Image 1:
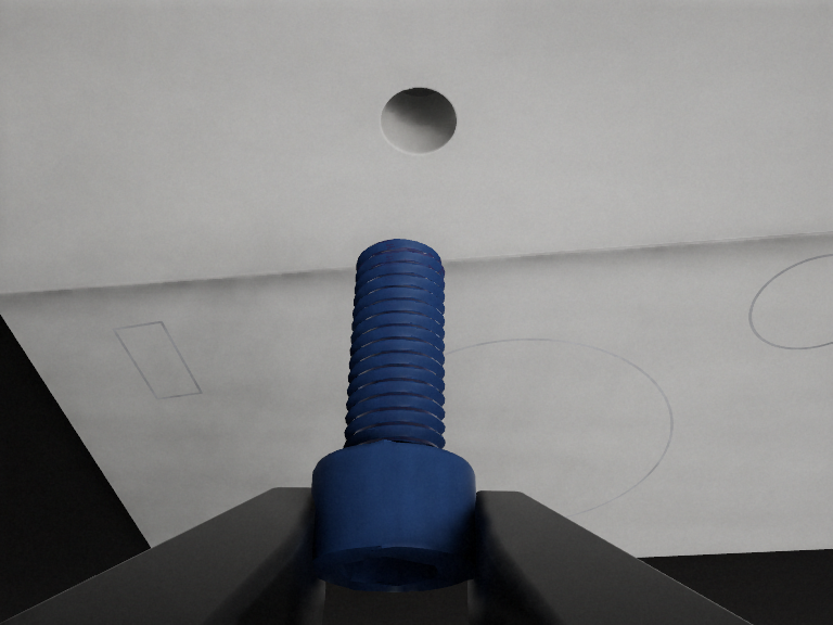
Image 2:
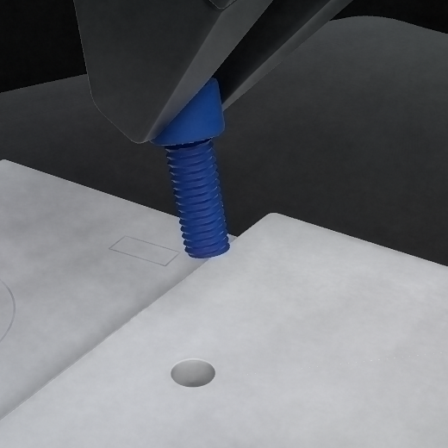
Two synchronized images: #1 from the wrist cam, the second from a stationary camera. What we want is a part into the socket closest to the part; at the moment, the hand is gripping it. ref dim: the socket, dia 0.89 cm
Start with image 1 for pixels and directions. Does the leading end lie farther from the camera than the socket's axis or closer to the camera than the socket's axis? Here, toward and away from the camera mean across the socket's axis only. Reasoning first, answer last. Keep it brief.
Image 1: leading end at (400, 265), socket at (418, 122)
Image 2: leading end at (207, 250), socket at (193, 372)
Let g be the gap along the axis, d the offset away from image 1's camera, and s the offset to the right in image 1
s ≈ -1.6 mm
In image 1 it looks 13.0 mm out along the axis: 0.52 g + 0.85 d + 0.01 s = 13.0
In image 2 it looks 22.2 mm out along the axis: 0.77 g + 0.43 d - 0.48 s = 22.2
Solving: g = 29.3 mm, d = -2.6 mm
Answer: Closer
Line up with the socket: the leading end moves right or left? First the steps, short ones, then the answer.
Leading end at (400, 265), socket at (418, 122)
Gap along the axis ≈ 29.4 mm
Pushed straight in, it lands at (405, 101)
Its miss has a component of 13.6 px left
Scale that way ≈ 8.33 px/mm
Offset = 13.6 / 8.33 = 1.6 mm
Answer: Right
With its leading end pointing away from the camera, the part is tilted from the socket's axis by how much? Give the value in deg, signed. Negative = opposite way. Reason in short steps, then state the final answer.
If it were straight, the part would be seen about 41° from end-on
It's seen about 54° from end-on
Its back end leans 54 - 41 = 13° farther from the camera, so its leading end points closer to the camera
Answer: -13
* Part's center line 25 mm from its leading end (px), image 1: (394, 530)
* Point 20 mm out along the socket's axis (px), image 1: (417, 225)
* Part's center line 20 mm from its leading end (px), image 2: (186, 137)
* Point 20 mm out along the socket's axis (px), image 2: (191, 291)
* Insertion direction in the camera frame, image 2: [-0.08, 0.76, 0.64]
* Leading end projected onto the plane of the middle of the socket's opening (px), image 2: (208, 374)
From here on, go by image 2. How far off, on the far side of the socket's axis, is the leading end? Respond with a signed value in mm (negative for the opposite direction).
-0.6
